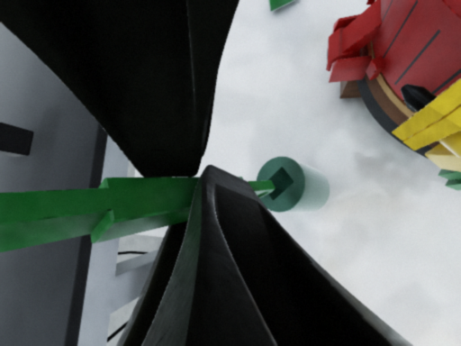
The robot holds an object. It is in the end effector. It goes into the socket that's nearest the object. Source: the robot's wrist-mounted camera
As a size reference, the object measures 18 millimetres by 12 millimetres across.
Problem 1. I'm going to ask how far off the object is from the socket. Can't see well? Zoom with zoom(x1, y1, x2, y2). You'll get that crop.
zoom(220, 140, 320, 240)
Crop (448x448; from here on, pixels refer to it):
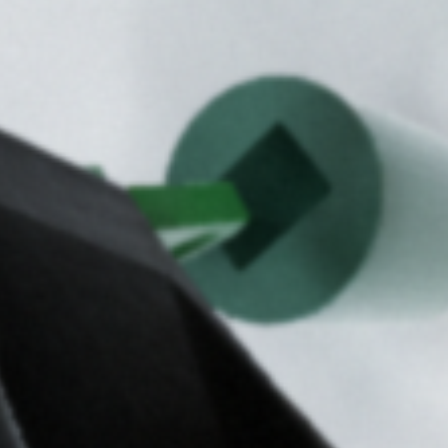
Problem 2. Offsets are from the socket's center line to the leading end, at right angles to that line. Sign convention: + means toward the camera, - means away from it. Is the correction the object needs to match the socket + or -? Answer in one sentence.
The correction is -.
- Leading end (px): (206, 226)
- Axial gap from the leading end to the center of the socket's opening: 15 mm
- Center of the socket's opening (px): (259, 197)
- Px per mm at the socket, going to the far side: 5.4
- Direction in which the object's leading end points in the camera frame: [0.63, 0.01, 0.78]
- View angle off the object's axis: 28 deg
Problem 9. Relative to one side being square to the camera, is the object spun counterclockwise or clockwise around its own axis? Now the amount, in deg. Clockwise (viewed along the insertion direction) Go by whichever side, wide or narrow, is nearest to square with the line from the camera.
20 deg counterclockwise
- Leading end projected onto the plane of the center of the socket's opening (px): (260, 234)
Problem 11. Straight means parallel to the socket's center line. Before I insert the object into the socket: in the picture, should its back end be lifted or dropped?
Lifted
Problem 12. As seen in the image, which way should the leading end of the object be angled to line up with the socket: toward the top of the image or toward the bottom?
bottom
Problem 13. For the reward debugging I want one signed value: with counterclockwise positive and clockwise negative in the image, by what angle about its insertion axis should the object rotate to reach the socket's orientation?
13°
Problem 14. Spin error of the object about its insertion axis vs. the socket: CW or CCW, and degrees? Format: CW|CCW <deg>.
CW 13
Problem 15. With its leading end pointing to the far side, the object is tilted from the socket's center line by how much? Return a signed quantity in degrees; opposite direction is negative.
9
